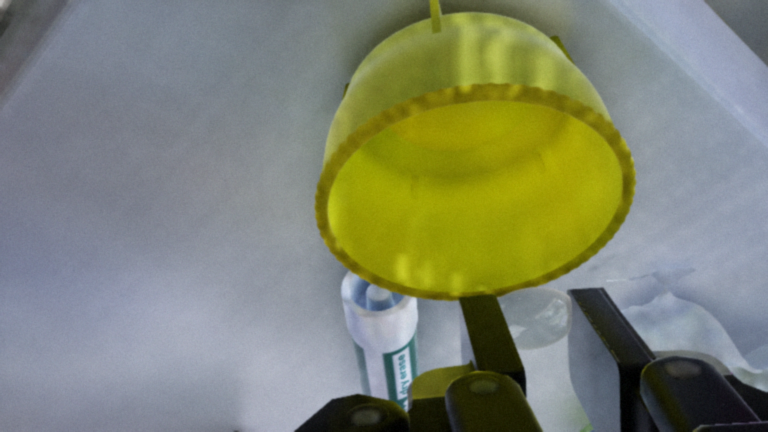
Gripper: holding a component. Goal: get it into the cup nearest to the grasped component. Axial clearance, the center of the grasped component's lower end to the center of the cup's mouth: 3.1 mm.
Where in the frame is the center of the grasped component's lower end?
[528, 307]

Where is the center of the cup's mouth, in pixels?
[474, 212]

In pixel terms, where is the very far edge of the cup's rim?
[490, 293]

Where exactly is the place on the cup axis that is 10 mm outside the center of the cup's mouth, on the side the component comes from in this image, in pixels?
[480, 254]

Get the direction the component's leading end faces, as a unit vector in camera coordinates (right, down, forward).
[-0.06, -0.80, 0.60]

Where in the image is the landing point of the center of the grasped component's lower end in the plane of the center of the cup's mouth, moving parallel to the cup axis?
[526, 294]

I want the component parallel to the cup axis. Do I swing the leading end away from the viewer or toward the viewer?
away

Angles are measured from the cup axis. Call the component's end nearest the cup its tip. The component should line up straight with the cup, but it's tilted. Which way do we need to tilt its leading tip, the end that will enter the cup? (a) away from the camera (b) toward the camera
a

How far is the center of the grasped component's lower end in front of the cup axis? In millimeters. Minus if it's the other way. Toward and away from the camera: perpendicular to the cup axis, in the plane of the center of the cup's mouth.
-29.4

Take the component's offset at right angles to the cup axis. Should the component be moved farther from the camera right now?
No

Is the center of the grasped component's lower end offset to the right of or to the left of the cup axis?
right

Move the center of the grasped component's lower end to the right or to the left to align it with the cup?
left

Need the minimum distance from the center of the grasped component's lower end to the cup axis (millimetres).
30.3 mm
